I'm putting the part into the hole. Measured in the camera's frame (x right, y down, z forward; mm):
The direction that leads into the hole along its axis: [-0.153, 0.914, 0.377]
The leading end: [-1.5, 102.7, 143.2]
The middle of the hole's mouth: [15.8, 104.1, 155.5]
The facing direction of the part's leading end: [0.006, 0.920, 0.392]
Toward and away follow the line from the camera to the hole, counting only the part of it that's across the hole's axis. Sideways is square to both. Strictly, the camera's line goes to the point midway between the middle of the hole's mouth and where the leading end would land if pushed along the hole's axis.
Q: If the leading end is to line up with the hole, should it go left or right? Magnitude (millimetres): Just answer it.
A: right, 14.1 mm
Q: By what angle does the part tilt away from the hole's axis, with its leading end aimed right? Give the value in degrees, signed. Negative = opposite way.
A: 9
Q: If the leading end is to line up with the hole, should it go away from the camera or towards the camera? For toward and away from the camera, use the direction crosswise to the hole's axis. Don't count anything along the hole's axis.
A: away
